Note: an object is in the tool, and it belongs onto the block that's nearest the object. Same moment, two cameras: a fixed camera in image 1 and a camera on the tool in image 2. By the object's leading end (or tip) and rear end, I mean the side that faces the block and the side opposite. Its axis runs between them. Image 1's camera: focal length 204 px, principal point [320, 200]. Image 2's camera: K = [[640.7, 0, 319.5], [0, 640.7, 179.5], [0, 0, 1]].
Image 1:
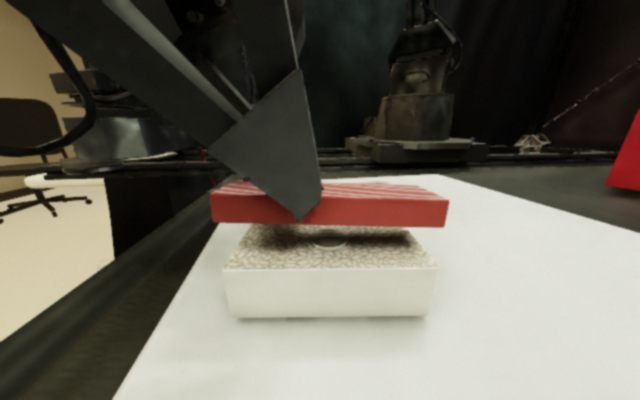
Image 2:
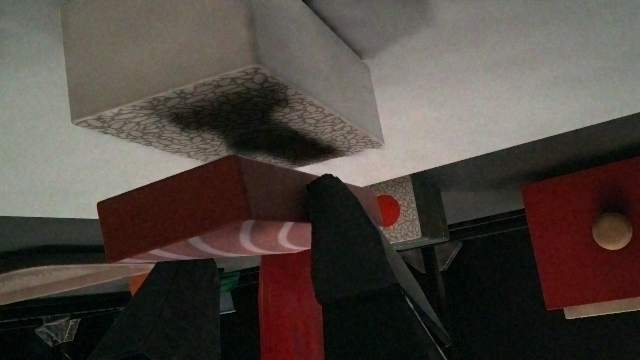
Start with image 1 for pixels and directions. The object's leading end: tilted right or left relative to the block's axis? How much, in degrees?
1.9° left

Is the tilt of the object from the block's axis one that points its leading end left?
Yes

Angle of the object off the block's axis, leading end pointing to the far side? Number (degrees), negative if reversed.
-4.1
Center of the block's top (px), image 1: [328, 237]
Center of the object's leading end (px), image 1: [328, 213]
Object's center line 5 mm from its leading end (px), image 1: [329, 200]
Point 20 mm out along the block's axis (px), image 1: [329, 188]
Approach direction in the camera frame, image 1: [0.00, 0.94, 0.33]
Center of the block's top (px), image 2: [260, 145]
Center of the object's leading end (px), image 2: [268, 194]
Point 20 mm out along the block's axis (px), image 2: [276, 242]
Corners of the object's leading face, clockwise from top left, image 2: [90, 203], [234, 152], [375, 189], [286, 217]
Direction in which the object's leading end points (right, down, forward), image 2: [-0.25, -0.95, 0.17]
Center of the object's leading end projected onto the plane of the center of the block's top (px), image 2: [260, 145]
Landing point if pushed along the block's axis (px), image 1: [328, 237]
